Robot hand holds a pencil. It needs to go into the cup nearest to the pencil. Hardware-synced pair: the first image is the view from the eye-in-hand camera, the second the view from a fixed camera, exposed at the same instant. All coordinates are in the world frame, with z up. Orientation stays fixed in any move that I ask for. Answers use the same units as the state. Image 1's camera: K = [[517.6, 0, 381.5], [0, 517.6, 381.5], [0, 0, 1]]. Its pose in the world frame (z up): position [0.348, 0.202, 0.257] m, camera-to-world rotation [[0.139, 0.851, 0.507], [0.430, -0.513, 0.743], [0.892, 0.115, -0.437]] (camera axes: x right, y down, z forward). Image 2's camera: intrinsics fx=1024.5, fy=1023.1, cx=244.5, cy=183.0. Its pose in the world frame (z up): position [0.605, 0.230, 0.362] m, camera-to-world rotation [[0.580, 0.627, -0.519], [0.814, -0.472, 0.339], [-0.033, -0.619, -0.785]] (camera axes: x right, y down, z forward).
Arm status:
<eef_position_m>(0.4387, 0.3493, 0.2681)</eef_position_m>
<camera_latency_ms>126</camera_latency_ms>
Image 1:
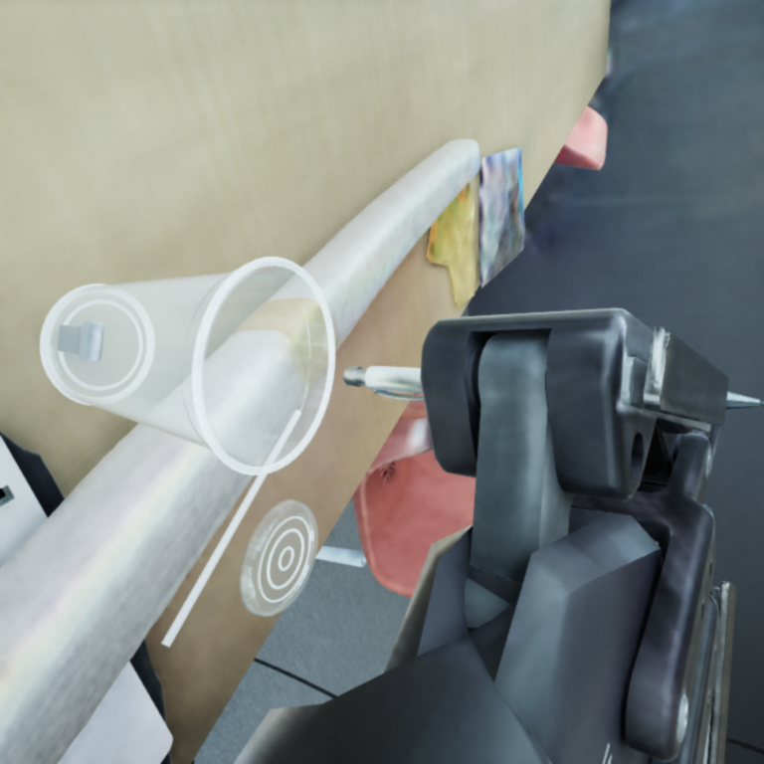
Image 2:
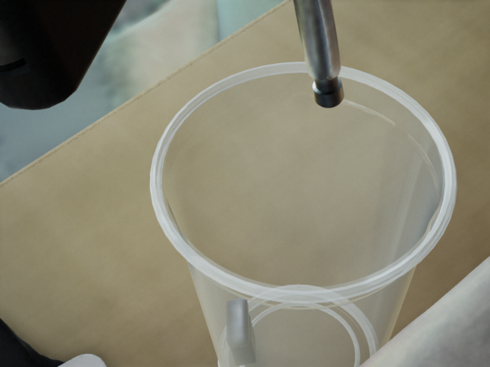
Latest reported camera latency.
126 ms

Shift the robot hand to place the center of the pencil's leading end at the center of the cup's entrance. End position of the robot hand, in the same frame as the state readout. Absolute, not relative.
(0.4349, 0.3430, 0.2379)

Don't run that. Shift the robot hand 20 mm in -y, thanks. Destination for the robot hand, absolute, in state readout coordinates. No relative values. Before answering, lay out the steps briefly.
Now at (0.4387, 0.3493, 0.2681)
Move by (0.0000, -0.0200, 0.0000)
x: 0.4387 + 0.0000 = 0.4387
y: 0.3493 - 0.0200 = 0.3293
z: 0.2681 + 0.0000 = 0.2681
Answer: (0.4387, 0.3293, 0.2681)
